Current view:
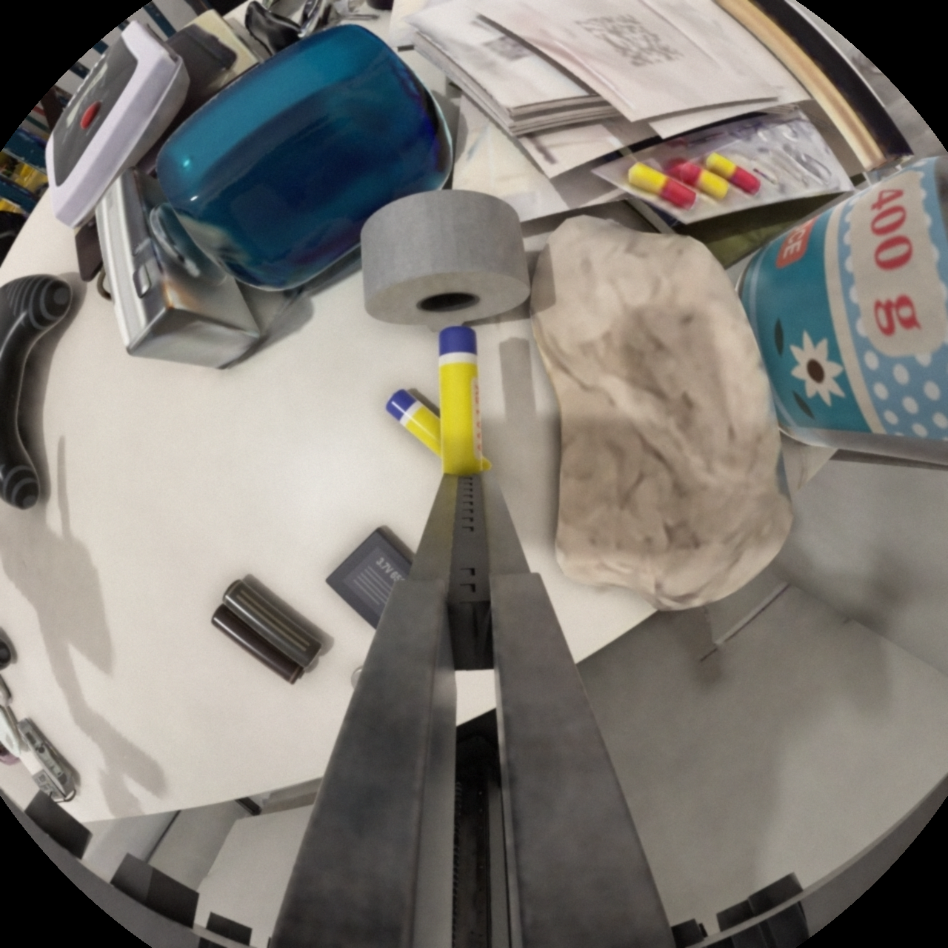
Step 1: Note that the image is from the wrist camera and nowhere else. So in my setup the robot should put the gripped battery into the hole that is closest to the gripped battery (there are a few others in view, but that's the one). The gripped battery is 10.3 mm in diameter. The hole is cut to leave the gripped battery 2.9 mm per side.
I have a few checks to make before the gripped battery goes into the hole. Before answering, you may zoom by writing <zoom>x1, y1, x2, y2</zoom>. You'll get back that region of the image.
<zoom>320, 170, 600, 450</zoom>
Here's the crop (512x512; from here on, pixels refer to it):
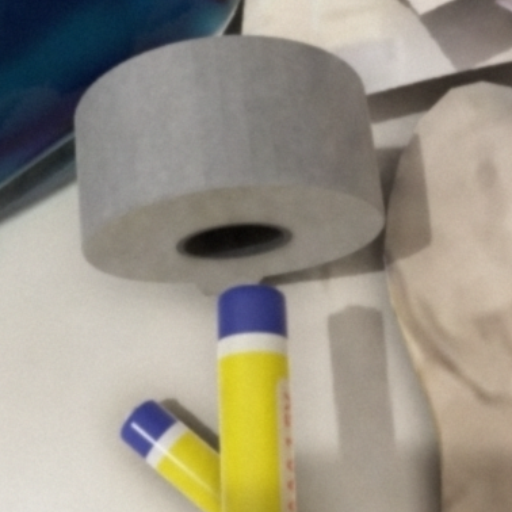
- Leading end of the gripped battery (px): (251, 286)
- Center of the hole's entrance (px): (234, 242)
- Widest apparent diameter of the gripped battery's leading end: 63 px
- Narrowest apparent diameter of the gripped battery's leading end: 22 px
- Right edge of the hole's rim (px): (285, 237)
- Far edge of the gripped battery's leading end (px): (251, 297)
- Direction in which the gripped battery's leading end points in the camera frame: [-0.04, -1.00, -0.01]
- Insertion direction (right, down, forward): [-0.11, -0.99, -0.12]
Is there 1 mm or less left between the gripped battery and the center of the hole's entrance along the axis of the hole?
No
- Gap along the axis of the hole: 9.0 mm
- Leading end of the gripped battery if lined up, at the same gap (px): (240, 296)
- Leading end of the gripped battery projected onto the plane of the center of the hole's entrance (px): (245, 230)
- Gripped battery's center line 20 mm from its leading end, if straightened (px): (265, 419)
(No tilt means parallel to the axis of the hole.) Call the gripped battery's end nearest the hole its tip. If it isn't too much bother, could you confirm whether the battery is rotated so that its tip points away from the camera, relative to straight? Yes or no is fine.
Yes
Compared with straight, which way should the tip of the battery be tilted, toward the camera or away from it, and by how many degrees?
Toward the camera, 7°
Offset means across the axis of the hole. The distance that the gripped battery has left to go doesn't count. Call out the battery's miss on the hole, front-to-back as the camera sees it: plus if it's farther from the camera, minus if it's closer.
-5.3 mm
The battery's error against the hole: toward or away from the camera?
Toward
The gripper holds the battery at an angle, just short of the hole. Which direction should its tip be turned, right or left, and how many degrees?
Left, 4 degrees
